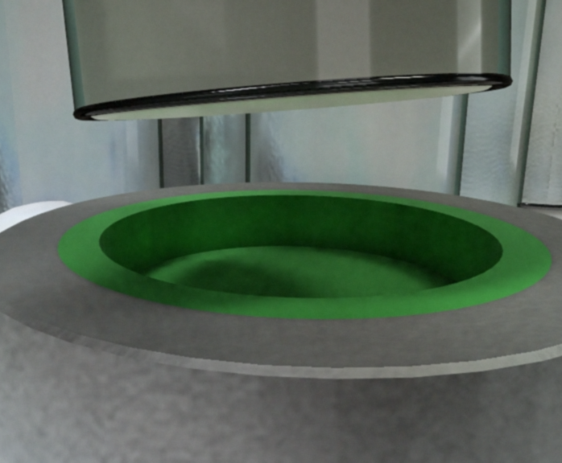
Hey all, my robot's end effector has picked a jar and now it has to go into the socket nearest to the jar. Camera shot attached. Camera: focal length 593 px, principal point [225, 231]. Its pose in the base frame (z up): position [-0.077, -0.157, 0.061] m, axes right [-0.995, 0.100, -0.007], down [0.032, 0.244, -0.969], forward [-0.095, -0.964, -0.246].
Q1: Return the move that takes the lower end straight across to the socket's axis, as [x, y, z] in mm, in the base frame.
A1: [-2.9, -3.8, 0.0]
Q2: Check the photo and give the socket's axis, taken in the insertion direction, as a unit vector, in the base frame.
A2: [0.00, 0.00, -1.00]
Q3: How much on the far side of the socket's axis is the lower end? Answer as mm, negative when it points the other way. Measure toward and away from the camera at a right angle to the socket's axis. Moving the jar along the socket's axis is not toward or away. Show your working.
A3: Lower end at [284, 106], socket at [293, 230]
Gap along the axis ≈ 23.1 mm
Pushed straight in, it lands at [282, 236]
Its miss has a component of 5.8 px closer to the camera
Scale that way ≈ 1.34 px/mm
Offset = 5.8 / 1.34 = 4.3 mm
Answer: -4.3
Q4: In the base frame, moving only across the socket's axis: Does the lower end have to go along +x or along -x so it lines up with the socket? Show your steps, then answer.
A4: Move right ≈ 2.1 mm, along [-0.98, 0.21, 0.00]
Move farther from the camera ≈ 4.3 mm, along [-0.21, -0.98, 0.00]
x: 2.1 × -0.98 + 4.3 × -0.21 = -3.0 mm
Answer: -x
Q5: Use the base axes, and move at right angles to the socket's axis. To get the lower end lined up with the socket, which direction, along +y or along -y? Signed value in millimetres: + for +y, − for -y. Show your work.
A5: Move right ≈ 2.1 mm, along [-0.98, 0.21, 0.00]
Move farther from the camera ≈ 4.3 mm, along [-0.21, -0.98, 0.00]
y: 2.1 × 0.21 + 4.3 × -0.98 = -3.8 mm
Answer: -3.8
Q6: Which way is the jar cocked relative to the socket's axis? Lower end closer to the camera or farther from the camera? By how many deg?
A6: 4 deg closer
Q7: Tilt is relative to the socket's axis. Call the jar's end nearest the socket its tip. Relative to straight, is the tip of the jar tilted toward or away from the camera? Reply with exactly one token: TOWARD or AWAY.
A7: TOWARD
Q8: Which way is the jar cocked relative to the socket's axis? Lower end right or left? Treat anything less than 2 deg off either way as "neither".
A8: right
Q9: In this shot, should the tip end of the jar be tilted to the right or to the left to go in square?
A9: It should be tilted to the left.
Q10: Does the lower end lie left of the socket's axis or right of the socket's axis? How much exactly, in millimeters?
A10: 2.1 mm left
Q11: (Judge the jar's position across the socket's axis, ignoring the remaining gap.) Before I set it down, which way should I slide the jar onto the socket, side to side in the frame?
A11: Right
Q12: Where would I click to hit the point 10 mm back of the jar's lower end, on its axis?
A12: [281, 46]
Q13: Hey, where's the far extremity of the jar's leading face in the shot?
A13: [286, 111]
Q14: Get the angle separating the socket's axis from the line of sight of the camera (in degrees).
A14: 76
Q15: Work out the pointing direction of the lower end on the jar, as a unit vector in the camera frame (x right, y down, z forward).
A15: [0.07, 0.98, 0.17]
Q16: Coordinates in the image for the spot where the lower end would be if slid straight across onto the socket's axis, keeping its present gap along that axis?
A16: [296, 105]
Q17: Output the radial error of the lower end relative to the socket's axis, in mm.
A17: 4.8
